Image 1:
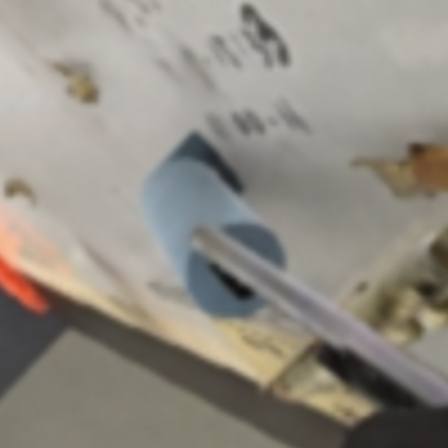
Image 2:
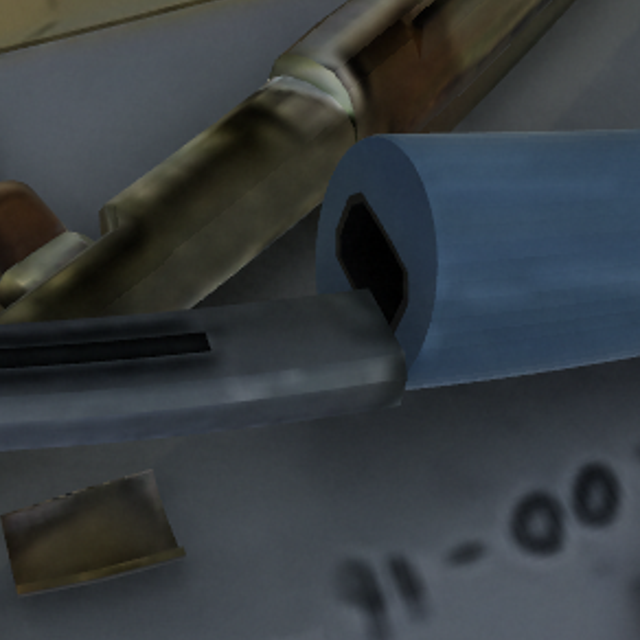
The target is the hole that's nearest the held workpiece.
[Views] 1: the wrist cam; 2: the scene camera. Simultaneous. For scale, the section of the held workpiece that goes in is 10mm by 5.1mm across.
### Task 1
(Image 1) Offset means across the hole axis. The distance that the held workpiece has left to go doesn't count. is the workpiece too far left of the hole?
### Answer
yes
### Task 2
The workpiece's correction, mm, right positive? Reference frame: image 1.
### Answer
5.1 mm
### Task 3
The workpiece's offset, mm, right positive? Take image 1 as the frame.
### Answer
-5.1 mm
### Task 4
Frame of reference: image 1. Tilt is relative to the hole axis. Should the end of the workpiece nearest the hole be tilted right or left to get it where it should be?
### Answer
right
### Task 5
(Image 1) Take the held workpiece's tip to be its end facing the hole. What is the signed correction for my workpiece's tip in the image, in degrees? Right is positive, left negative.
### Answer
8°
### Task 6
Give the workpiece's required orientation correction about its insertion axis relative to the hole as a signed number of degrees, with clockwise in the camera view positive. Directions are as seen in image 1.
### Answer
8°
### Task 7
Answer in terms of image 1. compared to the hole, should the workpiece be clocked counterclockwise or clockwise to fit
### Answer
clockwise
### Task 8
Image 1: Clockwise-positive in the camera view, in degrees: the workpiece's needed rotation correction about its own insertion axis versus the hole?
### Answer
8°
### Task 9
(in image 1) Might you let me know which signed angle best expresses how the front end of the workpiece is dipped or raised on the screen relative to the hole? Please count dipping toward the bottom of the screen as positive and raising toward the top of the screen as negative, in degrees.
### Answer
+2°
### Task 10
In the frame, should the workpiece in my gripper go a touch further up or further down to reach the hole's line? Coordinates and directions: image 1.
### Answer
down
